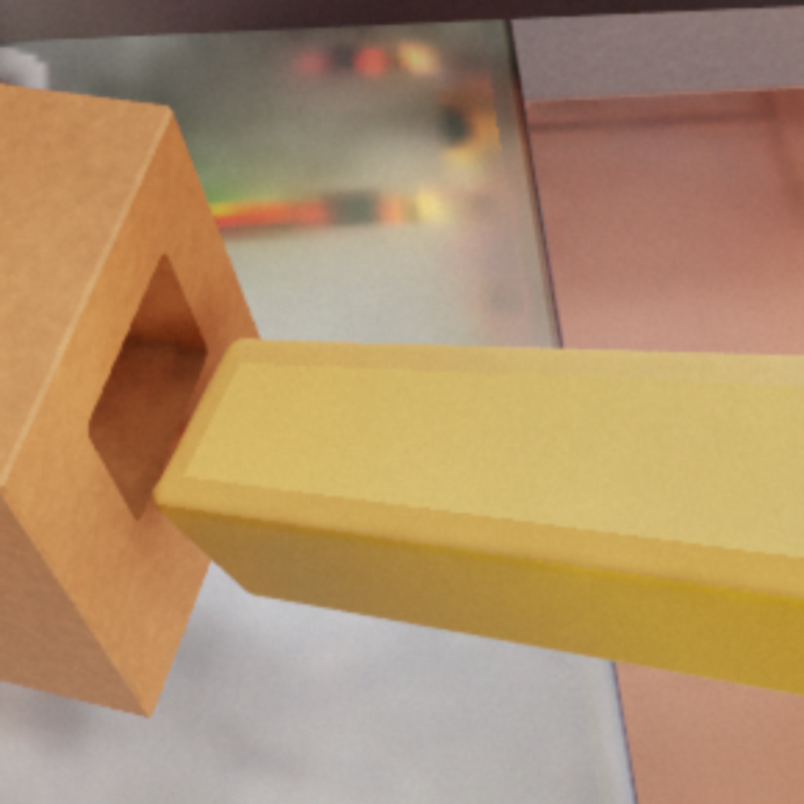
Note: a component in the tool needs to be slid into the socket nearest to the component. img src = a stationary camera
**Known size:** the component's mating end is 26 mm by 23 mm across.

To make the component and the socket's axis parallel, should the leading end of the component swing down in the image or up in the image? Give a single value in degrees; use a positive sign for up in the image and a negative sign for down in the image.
4
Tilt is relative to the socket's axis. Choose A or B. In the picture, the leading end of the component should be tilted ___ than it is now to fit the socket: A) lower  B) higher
B
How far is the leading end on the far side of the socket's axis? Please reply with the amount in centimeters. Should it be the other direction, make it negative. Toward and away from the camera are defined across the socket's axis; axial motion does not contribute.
0.2
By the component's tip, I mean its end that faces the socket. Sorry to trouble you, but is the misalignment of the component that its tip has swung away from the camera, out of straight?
Yes
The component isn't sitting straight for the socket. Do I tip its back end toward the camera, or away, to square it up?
Away
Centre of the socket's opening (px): (151,388)
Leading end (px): (235,467)
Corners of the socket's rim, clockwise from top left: (164,247), (209,351), (138,525), (84,430)
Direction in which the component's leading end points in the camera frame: [-0.76, -0.01, 0.65]
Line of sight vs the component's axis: 48 degrees
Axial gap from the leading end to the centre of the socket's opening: 1.2 cm
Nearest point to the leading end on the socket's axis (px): (240,405)
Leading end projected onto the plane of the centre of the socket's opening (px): (146,449)
